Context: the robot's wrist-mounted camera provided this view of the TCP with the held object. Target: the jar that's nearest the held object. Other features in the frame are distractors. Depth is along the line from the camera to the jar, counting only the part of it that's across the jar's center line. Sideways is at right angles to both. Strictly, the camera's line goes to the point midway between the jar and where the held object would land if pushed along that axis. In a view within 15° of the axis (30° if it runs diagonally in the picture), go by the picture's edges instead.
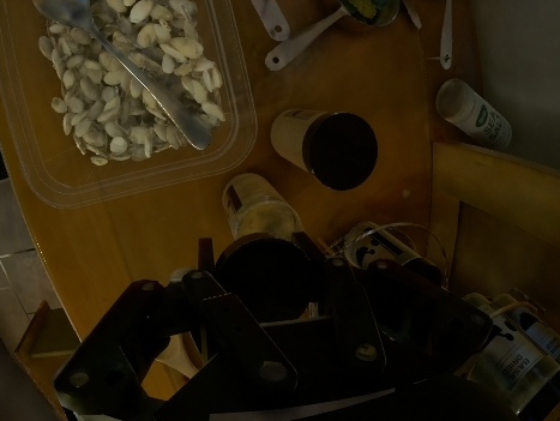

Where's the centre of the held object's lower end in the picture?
(260, 279)
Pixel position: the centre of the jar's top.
(273, 242)
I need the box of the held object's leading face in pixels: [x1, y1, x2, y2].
[211, 231, 305, 322]
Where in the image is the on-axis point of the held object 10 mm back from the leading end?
(265, 287)
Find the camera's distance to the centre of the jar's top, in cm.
18.7 cm
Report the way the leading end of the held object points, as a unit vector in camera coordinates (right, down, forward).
[-0.05, -0.19, 0.98]
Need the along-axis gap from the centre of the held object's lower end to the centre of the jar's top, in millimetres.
40
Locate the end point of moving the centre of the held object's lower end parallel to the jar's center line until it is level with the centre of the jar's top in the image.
(245, 243)
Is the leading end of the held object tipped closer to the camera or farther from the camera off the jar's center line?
farther
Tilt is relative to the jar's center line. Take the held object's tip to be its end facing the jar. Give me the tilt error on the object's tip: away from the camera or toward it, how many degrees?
Away from the camera, 10°
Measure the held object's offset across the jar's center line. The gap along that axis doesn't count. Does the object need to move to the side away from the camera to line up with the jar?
Yes
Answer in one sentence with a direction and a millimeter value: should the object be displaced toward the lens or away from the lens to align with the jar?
It should be displaced 8 mm away from the lens.
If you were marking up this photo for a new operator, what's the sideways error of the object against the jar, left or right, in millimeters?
Left, 15 mm
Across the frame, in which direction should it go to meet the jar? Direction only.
right
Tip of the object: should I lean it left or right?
Right.
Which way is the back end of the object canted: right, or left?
It's canted right.
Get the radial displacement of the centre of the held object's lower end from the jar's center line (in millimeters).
17
